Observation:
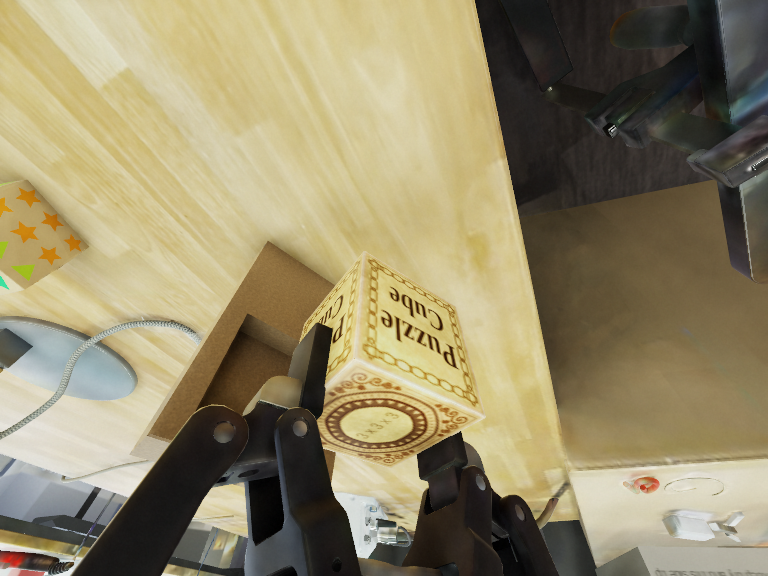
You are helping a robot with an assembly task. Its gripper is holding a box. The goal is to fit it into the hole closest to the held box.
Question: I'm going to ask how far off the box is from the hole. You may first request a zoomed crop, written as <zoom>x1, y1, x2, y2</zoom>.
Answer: <zoom>150, 216, 510, 576</zoom>
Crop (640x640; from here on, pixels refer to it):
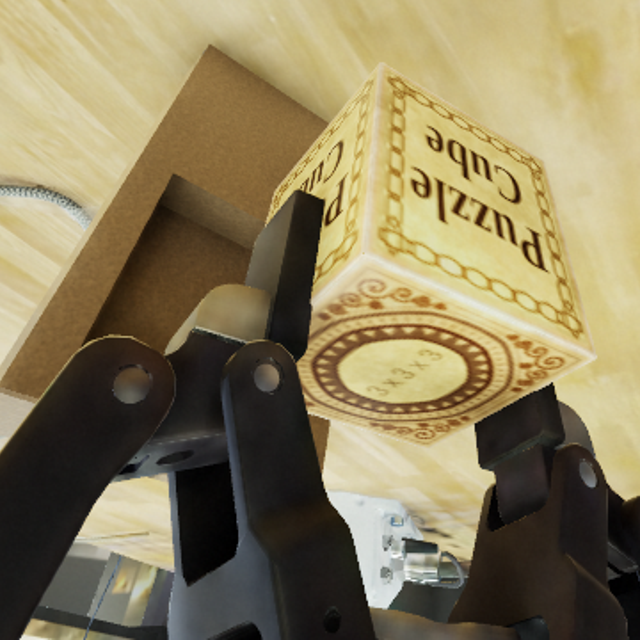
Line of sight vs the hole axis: 35 degrees
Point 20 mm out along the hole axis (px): (255, 262)
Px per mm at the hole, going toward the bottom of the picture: 3.1
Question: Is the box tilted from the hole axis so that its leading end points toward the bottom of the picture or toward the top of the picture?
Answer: Down
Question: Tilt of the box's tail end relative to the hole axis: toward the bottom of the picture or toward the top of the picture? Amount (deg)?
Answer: 6 degrees up
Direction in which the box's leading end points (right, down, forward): [-0.59, 0.62, 0.51]
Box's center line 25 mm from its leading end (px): (396, 265)
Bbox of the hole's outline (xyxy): [80, 172, 316, 420]
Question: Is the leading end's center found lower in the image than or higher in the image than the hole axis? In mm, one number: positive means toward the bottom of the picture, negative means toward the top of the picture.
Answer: +26
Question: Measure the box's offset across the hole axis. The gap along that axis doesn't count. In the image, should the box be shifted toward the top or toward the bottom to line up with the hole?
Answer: Toward the top
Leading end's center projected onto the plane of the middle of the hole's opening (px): (269, 357)
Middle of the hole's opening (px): (222, 288)
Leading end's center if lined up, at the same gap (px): (291, 233)
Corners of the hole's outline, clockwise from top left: (173, 172), (316, 250), (279, 420), (80, 347)
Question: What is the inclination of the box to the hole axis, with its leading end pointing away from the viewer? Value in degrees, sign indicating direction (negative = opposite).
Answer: +2
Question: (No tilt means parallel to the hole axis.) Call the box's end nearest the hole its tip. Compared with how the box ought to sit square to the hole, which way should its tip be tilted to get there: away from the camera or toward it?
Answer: Toward it
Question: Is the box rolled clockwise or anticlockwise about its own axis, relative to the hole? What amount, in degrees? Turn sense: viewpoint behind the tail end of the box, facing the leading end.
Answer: 1 degree anticlockwise
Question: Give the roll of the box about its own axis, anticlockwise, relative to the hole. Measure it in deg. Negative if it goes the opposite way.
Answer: +1
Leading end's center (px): (345, 309)
